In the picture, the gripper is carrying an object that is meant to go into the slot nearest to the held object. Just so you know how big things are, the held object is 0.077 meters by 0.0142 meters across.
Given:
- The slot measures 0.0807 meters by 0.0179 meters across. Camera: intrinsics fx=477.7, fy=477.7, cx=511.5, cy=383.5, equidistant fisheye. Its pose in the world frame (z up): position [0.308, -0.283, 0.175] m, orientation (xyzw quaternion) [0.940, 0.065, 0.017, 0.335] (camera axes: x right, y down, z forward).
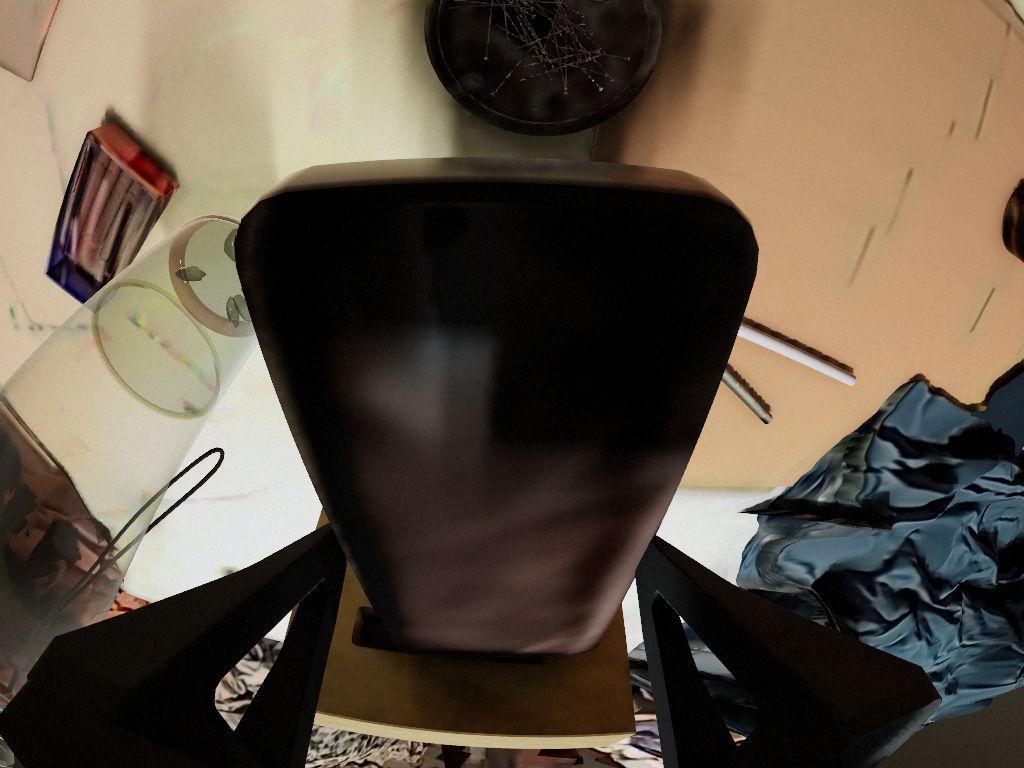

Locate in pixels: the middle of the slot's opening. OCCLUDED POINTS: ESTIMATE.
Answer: (453, 638)
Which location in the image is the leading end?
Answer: (495, 641)
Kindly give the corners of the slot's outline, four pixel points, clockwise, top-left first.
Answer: (358, 605), (551, 625), (553, 664), (350, 644)
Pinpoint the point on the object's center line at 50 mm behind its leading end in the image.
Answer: (494, 588)
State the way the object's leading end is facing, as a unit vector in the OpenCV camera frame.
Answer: [-0.03, 0.77, 0.64]
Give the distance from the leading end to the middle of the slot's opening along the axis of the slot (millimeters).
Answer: 6.7 mm
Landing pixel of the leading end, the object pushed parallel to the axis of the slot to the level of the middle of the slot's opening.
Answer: (493, 646)
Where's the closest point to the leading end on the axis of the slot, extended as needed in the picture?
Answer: (454, 632)
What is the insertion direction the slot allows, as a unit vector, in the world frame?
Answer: [-0.03, -1.00, 0.00]
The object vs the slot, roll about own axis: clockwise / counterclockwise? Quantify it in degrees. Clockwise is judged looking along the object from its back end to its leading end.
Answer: Counterclockwise, 1°
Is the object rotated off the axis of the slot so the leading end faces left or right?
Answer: Right
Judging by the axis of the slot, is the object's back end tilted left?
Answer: Yes
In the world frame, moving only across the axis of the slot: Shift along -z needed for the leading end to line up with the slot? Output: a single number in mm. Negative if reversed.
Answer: 2.0
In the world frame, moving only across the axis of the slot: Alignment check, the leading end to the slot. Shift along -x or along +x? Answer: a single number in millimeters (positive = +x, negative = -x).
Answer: -16.0
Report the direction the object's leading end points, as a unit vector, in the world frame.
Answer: [0.11, -0.99, -0.01]
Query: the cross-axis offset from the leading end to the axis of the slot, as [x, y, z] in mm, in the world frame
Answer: [-16.0, 0.4, -2.0]
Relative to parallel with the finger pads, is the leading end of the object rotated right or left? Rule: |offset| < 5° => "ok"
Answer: ok
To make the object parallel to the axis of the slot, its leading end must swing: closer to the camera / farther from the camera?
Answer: Closer
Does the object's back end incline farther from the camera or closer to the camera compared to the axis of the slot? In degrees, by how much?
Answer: Closer, 2°
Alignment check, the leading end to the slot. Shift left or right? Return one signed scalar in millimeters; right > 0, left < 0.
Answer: -16.1
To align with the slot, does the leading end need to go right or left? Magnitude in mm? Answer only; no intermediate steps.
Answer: Left, 16.1 mm
